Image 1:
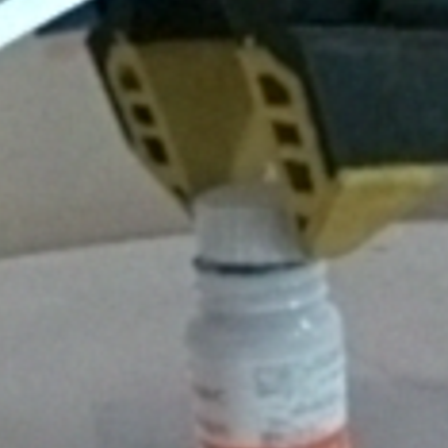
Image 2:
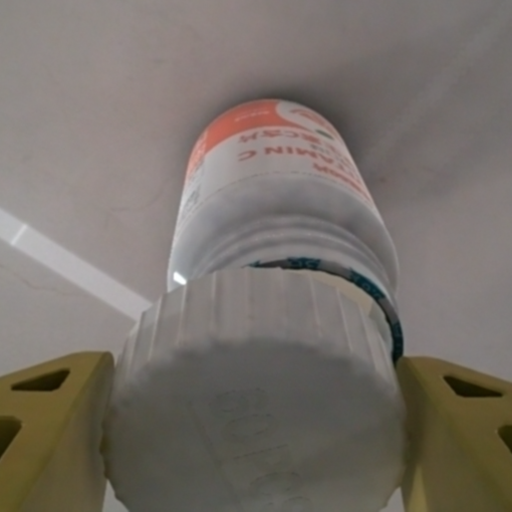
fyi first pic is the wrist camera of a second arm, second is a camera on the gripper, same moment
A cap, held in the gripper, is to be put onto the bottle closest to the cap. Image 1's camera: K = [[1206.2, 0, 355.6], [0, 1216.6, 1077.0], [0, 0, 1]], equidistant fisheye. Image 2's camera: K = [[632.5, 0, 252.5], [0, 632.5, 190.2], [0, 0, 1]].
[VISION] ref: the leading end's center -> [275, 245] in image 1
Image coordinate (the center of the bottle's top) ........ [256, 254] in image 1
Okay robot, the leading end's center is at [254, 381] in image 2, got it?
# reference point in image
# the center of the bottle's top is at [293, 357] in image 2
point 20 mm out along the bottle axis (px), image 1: [251, 186]
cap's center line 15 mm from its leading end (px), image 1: [273, 193]
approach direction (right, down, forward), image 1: [0.04, 0.59, 0.80]
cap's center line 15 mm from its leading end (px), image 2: [256, 460]
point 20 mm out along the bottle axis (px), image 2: [305, 456]
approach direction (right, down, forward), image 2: [-0.02, -0.40, 0.92]
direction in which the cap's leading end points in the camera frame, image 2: [-0.02, -0.42, 0.91]
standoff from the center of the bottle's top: 3.3 mm
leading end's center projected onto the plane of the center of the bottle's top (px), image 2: [253, 367]
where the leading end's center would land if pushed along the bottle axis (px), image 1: [276, 256]

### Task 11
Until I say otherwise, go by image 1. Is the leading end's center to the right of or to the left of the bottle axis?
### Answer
right

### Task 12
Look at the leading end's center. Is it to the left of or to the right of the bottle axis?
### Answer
right

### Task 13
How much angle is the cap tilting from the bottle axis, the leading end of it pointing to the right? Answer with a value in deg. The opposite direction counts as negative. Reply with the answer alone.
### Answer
-1.2

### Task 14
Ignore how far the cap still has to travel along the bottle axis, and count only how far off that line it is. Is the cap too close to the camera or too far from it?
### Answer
Too close

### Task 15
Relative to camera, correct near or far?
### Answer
Far
